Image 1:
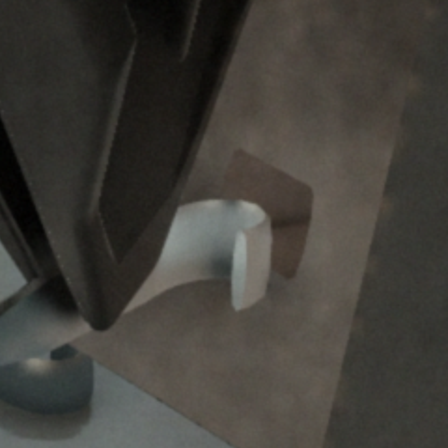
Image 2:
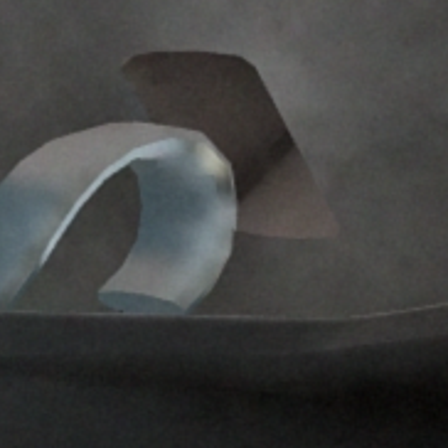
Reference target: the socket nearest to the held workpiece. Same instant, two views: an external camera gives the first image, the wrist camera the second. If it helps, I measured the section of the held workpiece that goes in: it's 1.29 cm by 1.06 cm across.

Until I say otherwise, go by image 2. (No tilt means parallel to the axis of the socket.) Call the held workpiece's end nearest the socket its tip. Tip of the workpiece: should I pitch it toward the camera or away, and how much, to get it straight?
Away, 8°
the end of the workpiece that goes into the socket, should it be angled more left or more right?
right
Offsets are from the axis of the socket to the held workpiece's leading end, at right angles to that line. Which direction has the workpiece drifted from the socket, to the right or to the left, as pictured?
It has drifted to the left.
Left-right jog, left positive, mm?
-2 mm
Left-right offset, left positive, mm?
2 mm
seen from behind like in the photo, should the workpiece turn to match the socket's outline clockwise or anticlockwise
clockwise
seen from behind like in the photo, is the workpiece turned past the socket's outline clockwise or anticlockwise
anticlockwise
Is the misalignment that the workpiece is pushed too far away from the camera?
Yes
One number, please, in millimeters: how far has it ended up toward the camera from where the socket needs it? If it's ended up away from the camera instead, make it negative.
-3 mm
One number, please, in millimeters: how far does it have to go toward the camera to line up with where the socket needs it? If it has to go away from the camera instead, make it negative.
+3 mm
